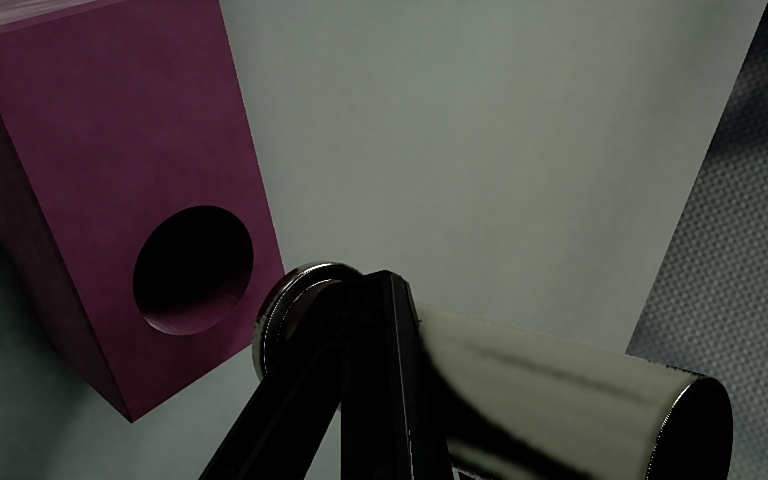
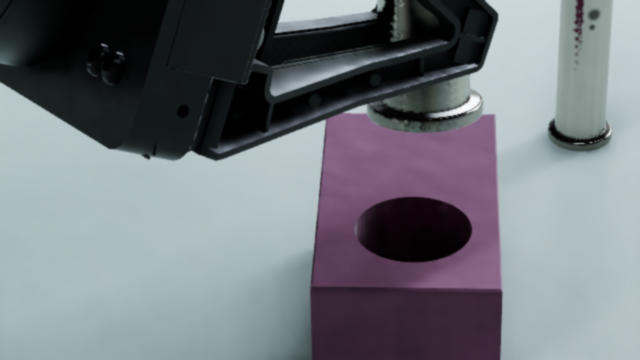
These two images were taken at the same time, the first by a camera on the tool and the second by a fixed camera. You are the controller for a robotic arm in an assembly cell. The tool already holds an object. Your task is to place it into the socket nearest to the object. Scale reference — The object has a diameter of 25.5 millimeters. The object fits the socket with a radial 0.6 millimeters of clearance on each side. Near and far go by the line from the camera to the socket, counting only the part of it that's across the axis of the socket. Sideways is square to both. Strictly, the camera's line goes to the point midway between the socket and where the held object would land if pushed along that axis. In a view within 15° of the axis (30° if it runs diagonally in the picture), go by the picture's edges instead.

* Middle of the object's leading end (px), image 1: [315, 333]
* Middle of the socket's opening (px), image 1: [197, 271]
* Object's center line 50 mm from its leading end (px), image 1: [568, 427]
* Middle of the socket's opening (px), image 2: [413, 228]
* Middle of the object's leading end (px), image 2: [424, 113]
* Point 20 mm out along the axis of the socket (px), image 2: [413, 154]
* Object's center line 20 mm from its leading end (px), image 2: [423, 26]
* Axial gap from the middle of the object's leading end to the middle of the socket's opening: 32.2 mm
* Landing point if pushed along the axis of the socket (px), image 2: [424, 235]
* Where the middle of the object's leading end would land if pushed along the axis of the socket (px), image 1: [210, 275]
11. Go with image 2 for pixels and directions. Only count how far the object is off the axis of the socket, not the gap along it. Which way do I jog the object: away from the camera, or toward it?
away
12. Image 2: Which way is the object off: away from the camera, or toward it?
toward
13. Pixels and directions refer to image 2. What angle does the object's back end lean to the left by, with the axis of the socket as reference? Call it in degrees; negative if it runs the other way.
+1
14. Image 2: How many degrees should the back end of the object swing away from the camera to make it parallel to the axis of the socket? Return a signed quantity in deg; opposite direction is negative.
-11
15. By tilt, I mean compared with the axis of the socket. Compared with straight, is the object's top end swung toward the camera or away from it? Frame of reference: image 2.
The top end is swung away from the camera.
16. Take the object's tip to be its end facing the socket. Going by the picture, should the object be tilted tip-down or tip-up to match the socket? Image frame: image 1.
tip-up
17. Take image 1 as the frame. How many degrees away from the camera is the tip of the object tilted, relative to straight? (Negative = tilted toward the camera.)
10°
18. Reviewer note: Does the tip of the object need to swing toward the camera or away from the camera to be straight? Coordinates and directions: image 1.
The tip needs to swing 10° toward the camera.
